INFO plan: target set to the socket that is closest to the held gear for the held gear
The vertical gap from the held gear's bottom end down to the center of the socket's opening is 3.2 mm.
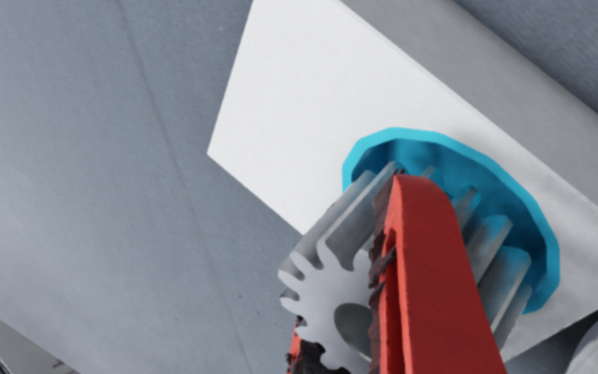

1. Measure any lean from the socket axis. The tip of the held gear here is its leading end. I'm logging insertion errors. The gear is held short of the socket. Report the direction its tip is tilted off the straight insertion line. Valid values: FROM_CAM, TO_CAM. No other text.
FROM_CAM

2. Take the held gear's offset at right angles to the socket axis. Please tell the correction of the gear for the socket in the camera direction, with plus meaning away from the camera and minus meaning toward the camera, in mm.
-2 mm

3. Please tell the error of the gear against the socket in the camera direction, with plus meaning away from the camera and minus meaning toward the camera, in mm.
+2 mm
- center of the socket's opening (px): (442, 229)
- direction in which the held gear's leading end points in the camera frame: [0.51, -0.53, 0.68]
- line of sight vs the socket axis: 53 degrees
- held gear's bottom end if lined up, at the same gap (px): (434, 239)
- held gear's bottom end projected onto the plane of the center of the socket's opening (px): (441, 236)
